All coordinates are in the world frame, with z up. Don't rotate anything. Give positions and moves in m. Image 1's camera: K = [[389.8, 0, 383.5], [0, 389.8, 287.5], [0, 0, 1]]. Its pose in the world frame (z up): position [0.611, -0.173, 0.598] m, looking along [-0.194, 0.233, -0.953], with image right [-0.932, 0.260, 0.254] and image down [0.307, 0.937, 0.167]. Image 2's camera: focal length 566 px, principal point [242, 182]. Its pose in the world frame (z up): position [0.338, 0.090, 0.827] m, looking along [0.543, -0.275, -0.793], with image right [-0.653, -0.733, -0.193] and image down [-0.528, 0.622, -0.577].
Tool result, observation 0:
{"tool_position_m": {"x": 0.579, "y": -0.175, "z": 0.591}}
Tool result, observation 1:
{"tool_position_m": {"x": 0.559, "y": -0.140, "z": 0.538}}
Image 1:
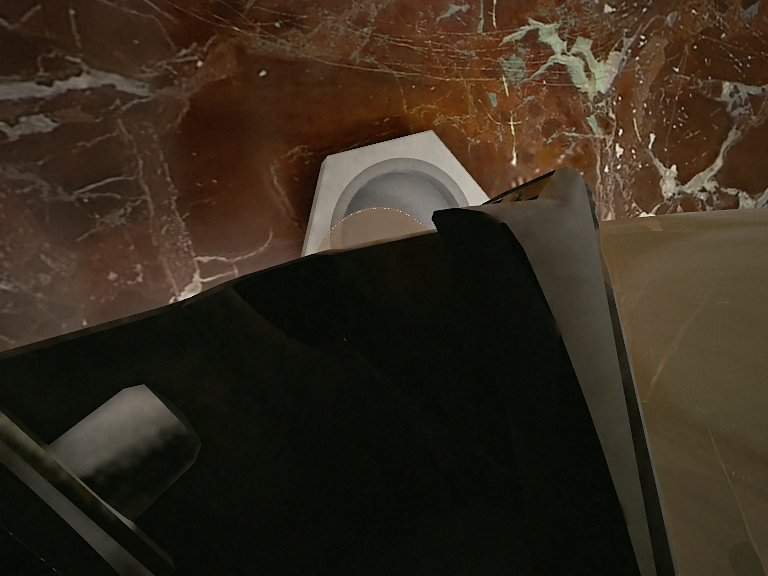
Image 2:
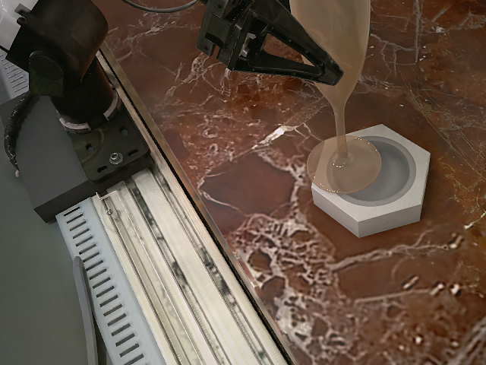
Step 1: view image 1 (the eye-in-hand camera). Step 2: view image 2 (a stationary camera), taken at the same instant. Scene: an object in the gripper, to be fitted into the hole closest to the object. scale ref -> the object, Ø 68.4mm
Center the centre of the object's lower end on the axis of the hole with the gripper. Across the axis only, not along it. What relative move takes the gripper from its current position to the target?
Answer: {"x": -0.020, "y": -0.014, "z": 0.000}
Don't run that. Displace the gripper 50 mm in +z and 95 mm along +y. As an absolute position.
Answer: {"x": 0.559, "y": -0.045, "z": 0.588}
